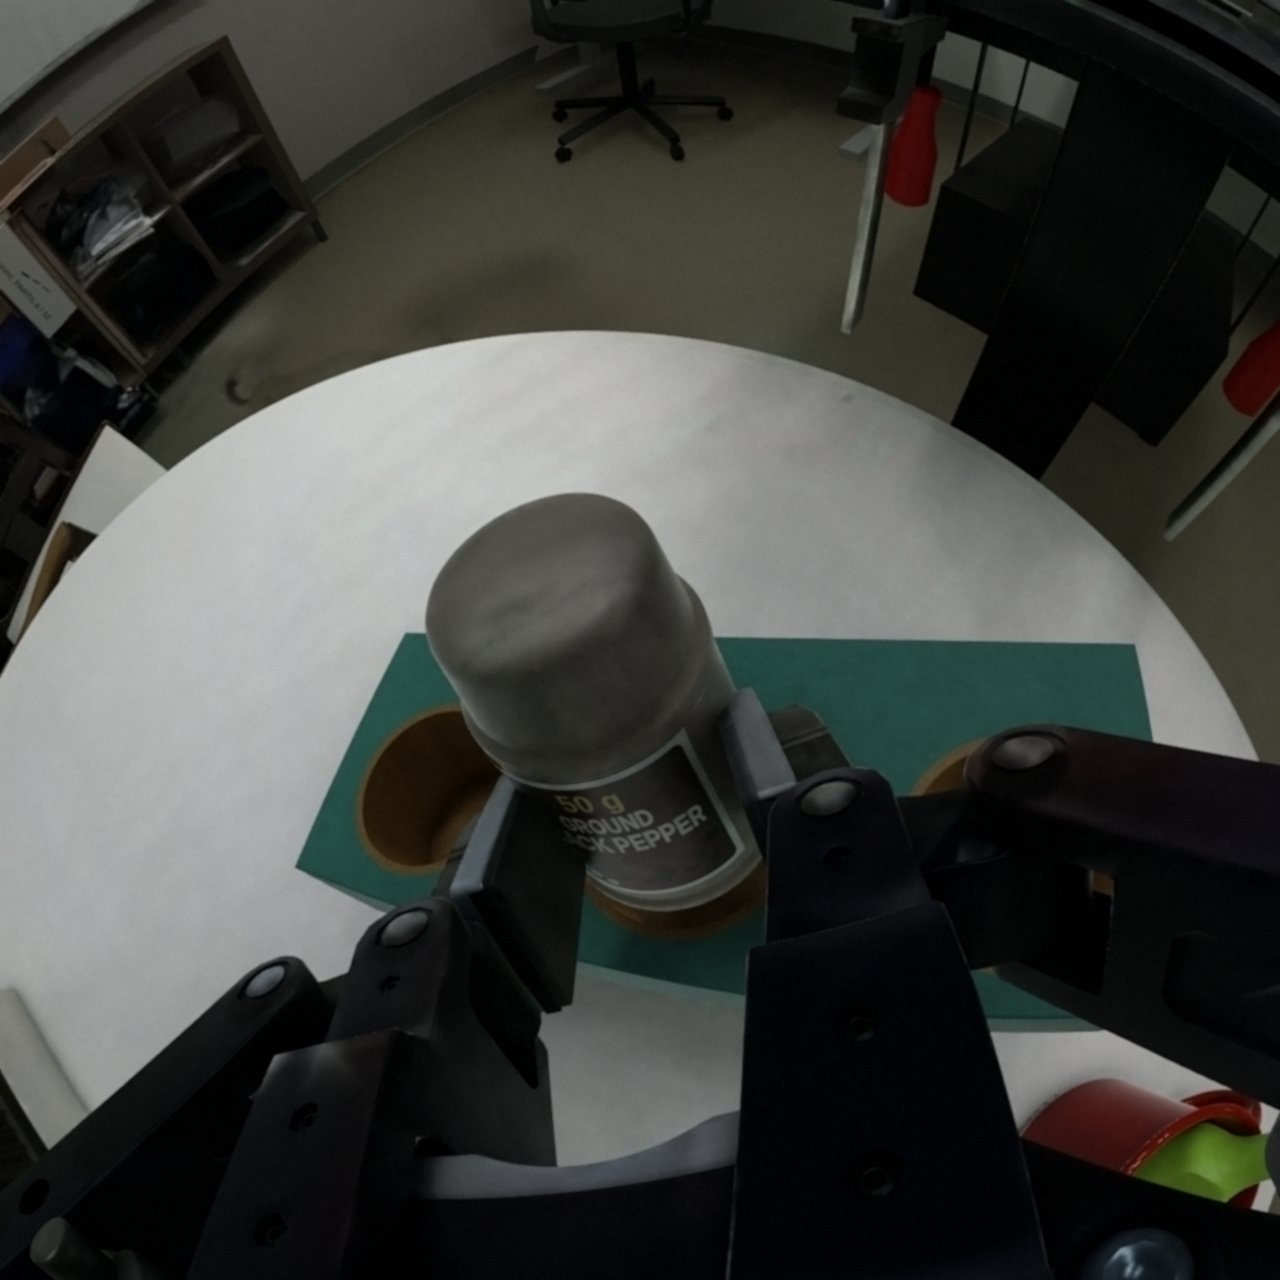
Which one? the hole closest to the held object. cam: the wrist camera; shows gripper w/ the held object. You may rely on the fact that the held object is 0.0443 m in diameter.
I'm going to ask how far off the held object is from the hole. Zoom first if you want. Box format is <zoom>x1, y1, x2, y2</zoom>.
<zoom>350, 360, 1090, 1100</zoom>
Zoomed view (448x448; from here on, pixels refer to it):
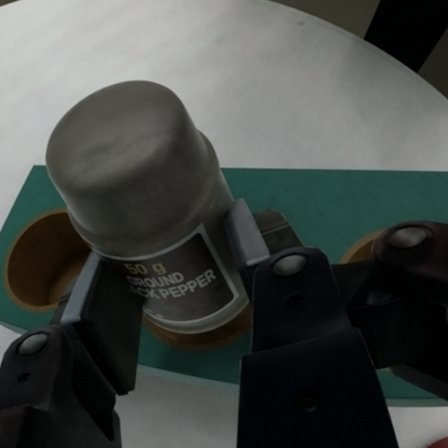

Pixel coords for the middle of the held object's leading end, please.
[194, 271]

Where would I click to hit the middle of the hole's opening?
[201, 281]

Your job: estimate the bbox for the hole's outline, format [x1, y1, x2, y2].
[140, 224, 266, 343]

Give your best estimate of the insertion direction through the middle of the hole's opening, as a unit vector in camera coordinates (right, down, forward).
[0.30, 0.60, 0.74]

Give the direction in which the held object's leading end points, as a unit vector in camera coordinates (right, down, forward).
[0.29, 0.63, 0.72]

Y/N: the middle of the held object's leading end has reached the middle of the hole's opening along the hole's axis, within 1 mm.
no

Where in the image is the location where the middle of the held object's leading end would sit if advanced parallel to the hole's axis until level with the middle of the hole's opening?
[206, 288]

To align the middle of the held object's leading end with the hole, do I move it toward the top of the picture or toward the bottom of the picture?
up

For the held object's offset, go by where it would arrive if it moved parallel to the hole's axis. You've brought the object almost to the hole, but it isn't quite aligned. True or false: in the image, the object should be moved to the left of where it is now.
True

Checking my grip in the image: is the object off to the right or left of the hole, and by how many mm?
Right, 1.9 mm

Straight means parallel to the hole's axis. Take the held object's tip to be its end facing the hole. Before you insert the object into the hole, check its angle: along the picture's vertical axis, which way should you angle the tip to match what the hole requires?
Up

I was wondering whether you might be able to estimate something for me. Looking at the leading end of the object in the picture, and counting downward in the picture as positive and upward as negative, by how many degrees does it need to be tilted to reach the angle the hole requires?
-2°
